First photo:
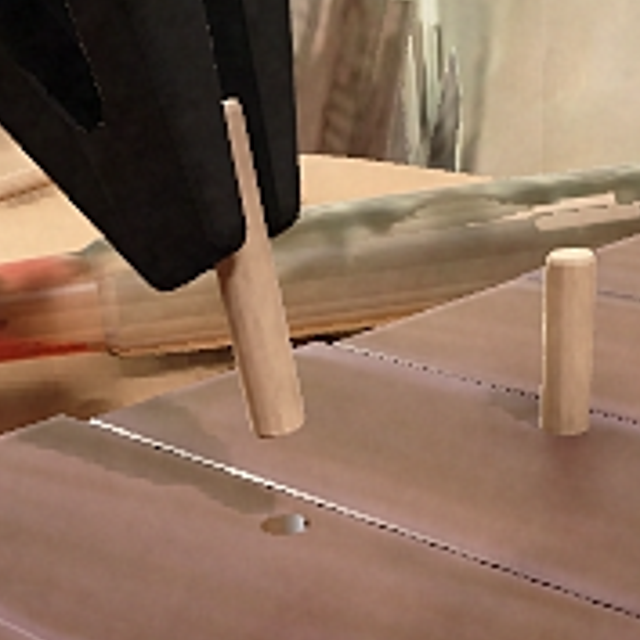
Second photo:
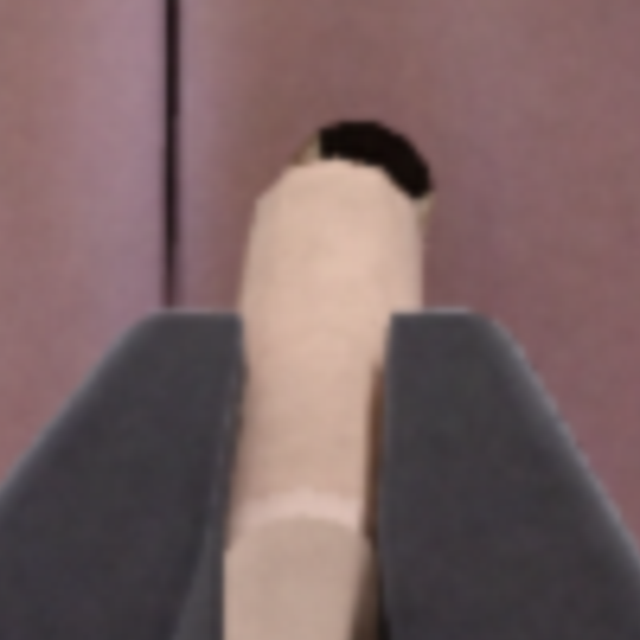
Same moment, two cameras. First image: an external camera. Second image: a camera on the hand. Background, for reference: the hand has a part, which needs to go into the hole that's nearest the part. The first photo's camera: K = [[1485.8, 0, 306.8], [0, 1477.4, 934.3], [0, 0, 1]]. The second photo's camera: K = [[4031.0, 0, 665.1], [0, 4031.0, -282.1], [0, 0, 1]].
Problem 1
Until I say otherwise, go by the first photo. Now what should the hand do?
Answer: Tilt the part's tail end 7 degrees right and 2 degrees toward the camera, pivoting on its leading end. Shift the part 0.8 mm away from the camera. Then push it straight in.
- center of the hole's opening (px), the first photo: (285, 524)
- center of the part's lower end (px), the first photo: (279, 430)
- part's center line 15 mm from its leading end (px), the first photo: (247, 277)
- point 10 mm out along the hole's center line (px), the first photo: (277, 432)
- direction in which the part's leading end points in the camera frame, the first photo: [0.20, 0.79, 0.58]
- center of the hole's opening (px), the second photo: (356, 197)
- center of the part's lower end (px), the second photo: (335, 235)
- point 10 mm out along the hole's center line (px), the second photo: (326, 255)
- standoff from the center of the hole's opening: 10.5 mm
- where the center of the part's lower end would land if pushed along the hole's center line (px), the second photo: (366, 176)
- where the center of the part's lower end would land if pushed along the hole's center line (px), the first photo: (287, 527)
